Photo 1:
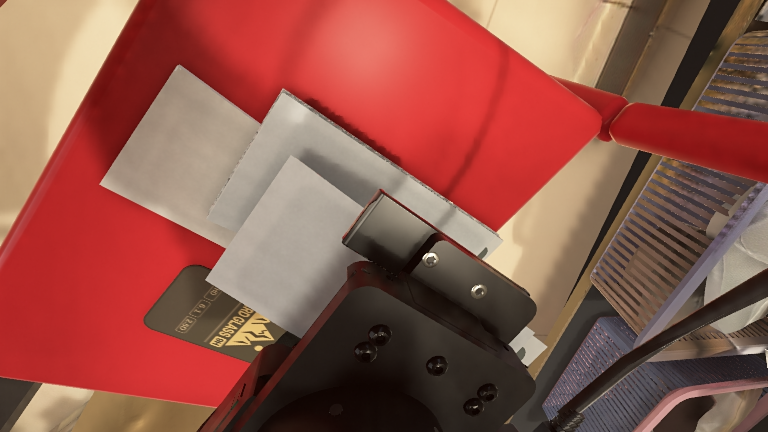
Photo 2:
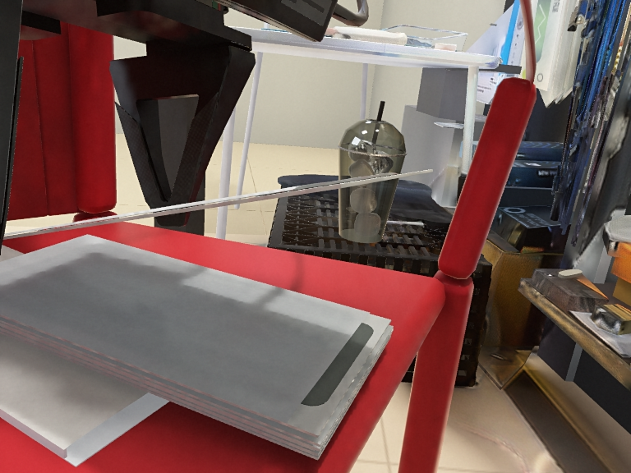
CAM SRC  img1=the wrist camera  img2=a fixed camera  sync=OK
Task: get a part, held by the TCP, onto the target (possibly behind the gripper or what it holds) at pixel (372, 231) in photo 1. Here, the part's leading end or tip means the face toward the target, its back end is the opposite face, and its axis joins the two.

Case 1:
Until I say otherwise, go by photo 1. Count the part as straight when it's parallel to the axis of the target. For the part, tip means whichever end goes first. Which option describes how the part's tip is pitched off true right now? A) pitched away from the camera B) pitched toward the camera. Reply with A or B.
A
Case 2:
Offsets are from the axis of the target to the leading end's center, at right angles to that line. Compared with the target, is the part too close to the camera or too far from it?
Too far
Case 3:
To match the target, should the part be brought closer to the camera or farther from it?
Closer
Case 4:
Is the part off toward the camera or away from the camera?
away from the camera
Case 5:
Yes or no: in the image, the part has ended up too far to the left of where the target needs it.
Yes
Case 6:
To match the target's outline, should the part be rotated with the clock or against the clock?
against
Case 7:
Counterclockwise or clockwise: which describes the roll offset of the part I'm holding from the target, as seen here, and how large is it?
Clockwise, 2°.
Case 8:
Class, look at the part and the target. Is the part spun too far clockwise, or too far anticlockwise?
clockwise
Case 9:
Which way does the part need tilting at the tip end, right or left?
Left
